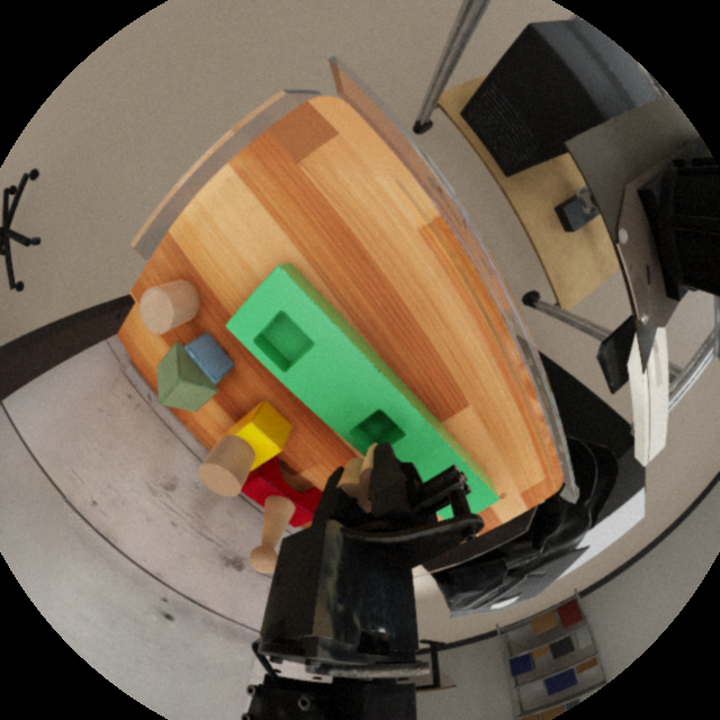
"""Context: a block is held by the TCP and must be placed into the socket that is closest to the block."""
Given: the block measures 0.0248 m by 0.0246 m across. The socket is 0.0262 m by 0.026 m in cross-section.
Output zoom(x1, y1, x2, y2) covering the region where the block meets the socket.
zoom(320, 370, 470, 520)
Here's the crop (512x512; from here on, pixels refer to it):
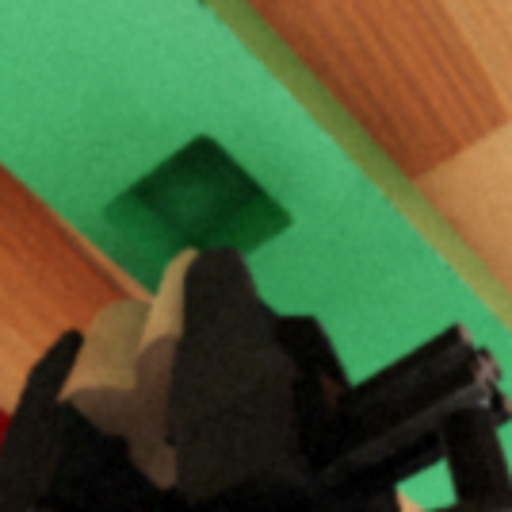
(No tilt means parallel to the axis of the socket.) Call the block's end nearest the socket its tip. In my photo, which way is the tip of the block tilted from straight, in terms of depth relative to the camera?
Away from the camera
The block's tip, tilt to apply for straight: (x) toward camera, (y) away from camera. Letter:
x
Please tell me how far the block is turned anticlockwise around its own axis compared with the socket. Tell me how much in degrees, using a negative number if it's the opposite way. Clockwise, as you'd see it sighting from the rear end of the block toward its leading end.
2
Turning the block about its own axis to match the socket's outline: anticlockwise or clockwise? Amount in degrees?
Clockwise, 2°
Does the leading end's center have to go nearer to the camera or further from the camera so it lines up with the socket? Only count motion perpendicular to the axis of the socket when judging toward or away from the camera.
Nearer
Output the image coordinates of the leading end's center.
[187, 329]
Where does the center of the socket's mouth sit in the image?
[196, 216]
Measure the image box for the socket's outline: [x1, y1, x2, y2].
[94, 130, 297, 292]
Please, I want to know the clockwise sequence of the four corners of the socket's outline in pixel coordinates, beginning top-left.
[94, 210], [205, 130], [297, 221], [188, 292]
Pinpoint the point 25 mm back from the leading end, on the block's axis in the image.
[162, 419]
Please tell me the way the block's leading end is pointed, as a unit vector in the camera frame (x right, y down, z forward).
[0.19, -0.21, 0.96]
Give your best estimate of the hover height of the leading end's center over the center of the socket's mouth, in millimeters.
17.4 mm
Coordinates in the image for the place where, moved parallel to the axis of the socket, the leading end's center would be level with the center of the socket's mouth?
[186, 265]
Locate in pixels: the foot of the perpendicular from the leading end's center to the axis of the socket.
[198, 279]
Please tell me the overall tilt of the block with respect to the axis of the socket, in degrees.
13°
